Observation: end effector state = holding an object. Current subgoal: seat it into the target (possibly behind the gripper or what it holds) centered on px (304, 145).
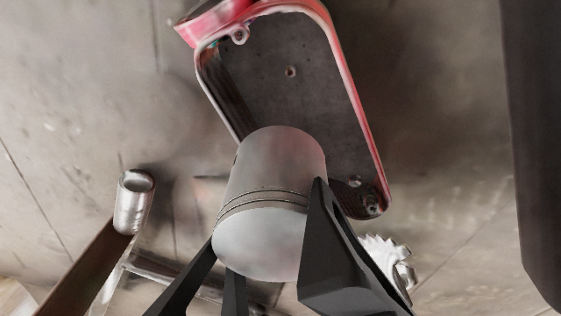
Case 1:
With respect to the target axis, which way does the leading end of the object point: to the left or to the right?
left

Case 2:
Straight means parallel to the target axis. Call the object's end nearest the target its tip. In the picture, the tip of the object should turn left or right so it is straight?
right

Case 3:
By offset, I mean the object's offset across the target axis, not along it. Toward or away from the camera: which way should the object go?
Toward the camera

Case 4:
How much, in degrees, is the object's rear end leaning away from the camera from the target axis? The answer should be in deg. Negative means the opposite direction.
-1
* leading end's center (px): x=280, y=163
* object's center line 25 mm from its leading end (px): x=278, y=187
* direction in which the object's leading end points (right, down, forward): [0.04, -0.61, 0.79]
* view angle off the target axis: 35°
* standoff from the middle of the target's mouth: 0.0032 m
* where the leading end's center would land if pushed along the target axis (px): x=280, y=161
